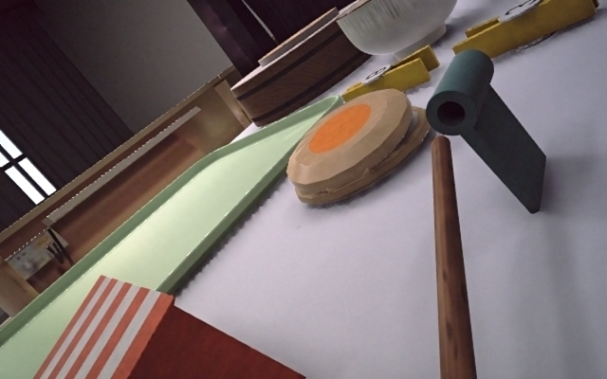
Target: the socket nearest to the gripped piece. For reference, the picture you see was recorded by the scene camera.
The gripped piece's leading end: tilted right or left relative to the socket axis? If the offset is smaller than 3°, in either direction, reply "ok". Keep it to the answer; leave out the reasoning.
left
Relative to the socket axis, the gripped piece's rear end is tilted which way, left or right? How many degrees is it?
right, 14°
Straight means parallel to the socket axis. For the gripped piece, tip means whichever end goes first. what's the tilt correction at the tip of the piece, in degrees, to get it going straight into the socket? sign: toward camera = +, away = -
+3°
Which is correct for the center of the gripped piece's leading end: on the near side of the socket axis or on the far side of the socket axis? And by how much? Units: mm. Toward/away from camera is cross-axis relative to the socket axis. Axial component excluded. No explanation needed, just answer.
far side, 4.3 mm
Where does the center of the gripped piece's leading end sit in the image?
(440, 142)
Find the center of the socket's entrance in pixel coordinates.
(450, 113)
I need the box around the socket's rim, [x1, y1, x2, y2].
[436, 101, 465, 126]
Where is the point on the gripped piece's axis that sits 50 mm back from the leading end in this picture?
(450, 277)
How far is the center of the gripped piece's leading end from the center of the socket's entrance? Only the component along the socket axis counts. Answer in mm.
9.1 mm
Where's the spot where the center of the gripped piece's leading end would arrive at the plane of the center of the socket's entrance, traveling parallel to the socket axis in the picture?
(447, 126)
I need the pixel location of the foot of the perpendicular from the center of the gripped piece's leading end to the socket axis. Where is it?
(444, 128)
